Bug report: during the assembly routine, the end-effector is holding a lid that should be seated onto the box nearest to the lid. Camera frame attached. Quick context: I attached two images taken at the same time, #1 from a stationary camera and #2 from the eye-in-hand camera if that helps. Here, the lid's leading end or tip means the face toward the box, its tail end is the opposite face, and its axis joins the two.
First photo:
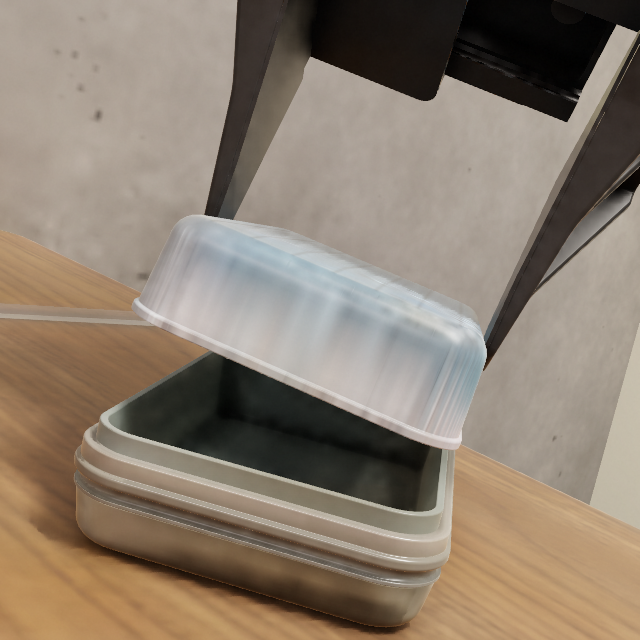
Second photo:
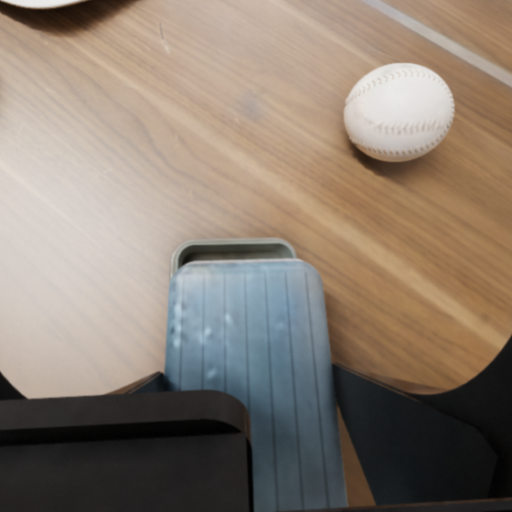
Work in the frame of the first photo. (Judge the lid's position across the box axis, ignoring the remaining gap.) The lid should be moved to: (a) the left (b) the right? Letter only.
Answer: a

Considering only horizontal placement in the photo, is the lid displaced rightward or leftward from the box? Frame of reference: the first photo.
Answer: It's displaced rightward.

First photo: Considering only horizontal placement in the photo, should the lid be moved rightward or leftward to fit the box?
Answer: It should be moved leftward.

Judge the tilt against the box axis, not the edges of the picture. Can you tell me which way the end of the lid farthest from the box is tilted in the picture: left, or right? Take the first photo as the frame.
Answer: Right

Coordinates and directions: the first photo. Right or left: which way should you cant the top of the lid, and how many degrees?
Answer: Left, 9 degrees

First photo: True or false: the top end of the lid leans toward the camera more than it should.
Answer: False

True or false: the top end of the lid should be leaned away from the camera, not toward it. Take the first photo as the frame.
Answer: False

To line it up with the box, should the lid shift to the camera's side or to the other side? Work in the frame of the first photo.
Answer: the camera's side

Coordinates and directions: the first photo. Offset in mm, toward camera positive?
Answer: -14.6 mm
